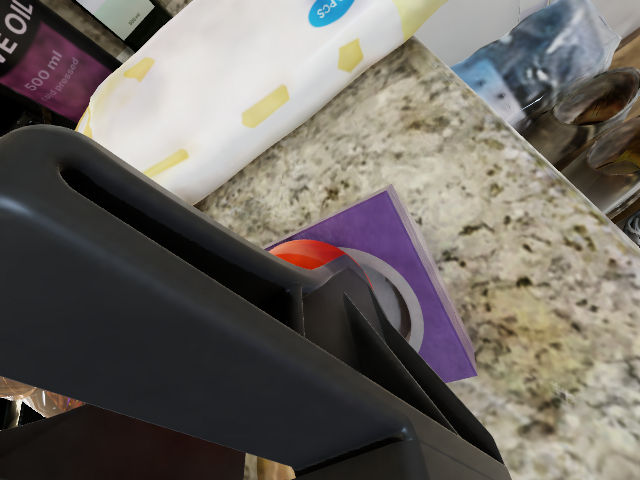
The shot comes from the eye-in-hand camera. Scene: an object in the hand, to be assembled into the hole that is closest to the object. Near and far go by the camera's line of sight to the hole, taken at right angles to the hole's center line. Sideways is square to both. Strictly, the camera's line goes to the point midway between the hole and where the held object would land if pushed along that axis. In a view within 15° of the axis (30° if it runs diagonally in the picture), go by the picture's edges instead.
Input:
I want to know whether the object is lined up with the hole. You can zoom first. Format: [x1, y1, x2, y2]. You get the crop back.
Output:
[110, 70, 470, 430]
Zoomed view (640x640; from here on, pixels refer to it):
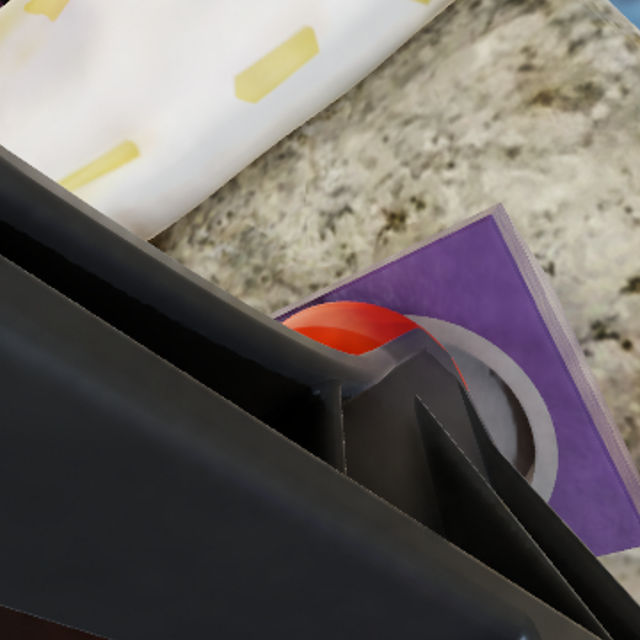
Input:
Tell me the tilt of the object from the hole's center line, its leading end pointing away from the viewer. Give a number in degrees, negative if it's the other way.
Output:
+4
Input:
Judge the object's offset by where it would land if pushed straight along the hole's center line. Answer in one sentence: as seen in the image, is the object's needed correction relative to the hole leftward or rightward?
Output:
Its needed correction is rightward.
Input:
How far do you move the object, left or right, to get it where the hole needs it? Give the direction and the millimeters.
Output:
16.1 mm right
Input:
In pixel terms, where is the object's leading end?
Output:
(355,416)
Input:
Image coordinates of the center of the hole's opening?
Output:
(414,446)
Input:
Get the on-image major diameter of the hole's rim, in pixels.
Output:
238
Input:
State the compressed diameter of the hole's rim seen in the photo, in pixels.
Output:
201
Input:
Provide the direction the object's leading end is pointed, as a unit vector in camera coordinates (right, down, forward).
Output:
[0.26, -0.23, 0.94]
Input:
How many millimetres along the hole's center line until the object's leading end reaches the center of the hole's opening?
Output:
4.9 mm
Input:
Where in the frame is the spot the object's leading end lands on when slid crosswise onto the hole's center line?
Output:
(409,456)
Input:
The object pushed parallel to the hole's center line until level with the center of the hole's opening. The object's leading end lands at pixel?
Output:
(361,407)
